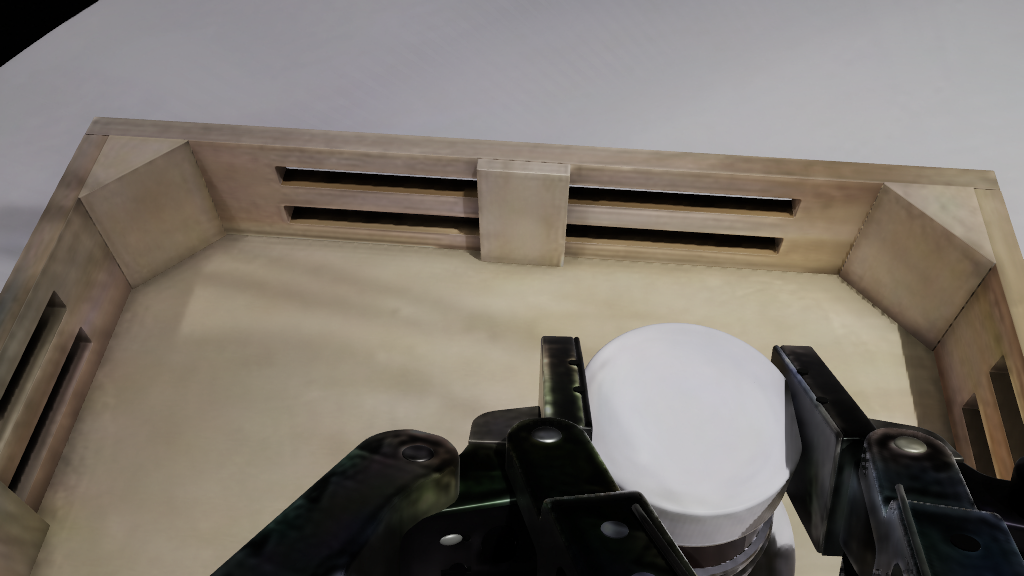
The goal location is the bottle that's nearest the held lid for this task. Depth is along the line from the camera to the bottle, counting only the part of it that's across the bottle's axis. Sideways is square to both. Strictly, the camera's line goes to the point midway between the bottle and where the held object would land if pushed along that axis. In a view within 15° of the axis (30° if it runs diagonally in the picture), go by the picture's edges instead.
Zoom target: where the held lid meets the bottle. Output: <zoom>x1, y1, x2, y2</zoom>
<zoom>490, 186, 880, 576</zoom>
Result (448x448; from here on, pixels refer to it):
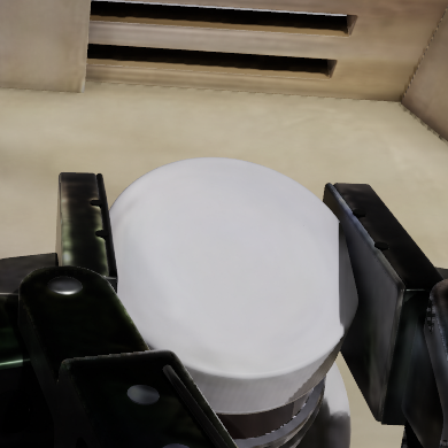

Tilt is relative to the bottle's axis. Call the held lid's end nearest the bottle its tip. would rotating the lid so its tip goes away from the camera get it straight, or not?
yes

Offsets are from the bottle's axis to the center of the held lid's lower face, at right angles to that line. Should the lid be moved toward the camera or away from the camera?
toward the camera
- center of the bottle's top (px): [222, 345]
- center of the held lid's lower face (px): [216, 296]
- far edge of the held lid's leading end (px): [250, 203]
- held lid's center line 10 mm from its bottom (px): [227, 261]
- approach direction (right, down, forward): [0.00, 0.59, 0.81]
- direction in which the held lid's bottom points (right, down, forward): [-0.02, 0.66, 0.75]
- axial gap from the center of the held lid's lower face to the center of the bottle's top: 12.1 mm
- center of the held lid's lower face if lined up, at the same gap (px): [234, 314]
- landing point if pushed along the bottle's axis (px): [205, 328]
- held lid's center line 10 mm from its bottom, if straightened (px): [226, 266]
